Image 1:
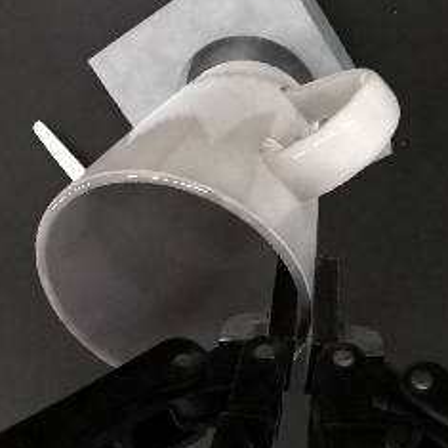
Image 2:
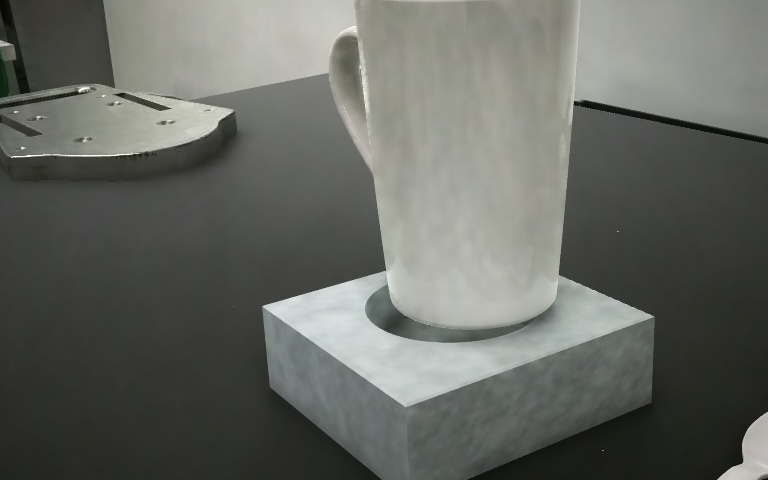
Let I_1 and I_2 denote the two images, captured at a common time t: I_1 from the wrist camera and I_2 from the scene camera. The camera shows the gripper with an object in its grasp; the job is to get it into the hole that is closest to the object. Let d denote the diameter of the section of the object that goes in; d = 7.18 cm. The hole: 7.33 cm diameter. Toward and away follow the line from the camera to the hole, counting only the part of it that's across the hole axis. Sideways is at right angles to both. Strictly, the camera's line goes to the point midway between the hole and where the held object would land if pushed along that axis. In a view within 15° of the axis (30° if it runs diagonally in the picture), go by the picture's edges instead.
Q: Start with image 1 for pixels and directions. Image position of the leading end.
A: (248, 127)
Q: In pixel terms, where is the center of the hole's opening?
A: (246, 108)
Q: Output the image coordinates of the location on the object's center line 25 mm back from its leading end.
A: (237, 148)
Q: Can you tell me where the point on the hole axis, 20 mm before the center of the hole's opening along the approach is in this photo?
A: (238, 124)
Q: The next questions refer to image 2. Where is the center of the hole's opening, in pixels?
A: (452, 304)
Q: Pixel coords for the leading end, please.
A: (472, 294)
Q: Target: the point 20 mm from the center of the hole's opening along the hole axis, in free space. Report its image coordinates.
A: (451, 259)
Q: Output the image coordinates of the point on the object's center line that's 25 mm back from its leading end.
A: (471, 238)
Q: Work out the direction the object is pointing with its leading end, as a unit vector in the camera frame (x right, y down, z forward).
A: [0.05, 0.93, 0.36]
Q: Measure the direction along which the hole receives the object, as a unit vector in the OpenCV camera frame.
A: [0.05, 0.94, 0.34]
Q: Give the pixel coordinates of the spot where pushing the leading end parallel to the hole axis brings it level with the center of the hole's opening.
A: (472, 301)
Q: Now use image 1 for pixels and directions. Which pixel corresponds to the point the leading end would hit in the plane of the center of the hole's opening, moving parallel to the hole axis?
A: (249, 124)
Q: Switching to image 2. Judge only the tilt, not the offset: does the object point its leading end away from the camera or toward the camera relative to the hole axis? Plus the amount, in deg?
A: 0.7° away
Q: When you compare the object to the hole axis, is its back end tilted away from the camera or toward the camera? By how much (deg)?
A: 0.7° toward
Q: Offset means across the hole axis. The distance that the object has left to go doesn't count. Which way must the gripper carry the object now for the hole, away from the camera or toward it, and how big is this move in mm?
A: Toward the camera, 2 mm.
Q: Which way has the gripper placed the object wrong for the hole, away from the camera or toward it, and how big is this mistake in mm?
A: Away from the camera, 2 mm.
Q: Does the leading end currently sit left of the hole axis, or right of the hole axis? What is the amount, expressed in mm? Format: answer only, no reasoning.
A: 8 mm right
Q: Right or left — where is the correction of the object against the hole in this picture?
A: Left
